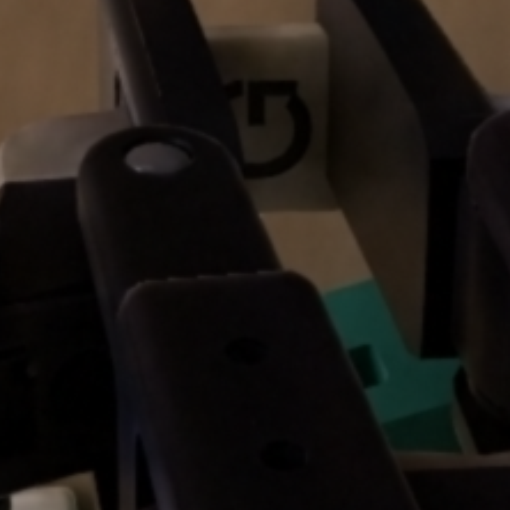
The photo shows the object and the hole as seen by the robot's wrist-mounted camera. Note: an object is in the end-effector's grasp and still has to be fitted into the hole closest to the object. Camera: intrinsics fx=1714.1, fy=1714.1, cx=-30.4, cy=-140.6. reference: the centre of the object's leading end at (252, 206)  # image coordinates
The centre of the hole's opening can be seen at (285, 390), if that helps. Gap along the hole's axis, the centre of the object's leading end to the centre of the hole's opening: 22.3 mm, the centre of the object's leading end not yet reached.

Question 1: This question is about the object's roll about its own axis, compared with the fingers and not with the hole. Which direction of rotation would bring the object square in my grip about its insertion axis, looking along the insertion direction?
Counterclockwise
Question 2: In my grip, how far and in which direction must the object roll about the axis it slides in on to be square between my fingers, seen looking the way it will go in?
6.3° counterclockwise
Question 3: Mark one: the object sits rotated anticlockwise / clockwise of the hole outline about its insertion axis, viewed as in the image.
clockwise
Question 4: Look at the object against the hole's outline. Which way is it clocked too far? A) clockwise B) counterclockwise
A
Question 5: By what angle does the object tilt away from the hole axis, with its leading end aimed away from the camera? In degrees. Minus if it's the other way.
-4.0
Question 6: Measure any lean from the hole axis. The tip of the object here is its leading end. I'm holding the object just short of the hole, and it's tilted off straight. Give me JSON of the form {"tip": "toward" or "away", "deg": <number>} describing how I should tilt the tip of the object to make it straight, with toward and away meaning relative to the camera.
{"tip": "away", "deg": 4.0}
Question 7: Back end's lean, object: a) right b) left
a
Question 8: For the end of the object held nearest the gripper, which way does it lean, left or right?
right
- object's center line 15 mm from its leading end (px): (249, 67)
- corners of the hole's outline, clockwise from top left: (182, 399), (372, 342), (392, 380), (195, 439)
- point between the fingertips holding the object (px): (245, 51)
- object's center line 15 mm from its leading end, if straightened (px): (215, 77)
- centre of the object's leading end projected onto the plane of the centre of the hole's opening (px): (304, 387)
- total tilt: 13.9°
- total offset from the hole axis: 2 mm
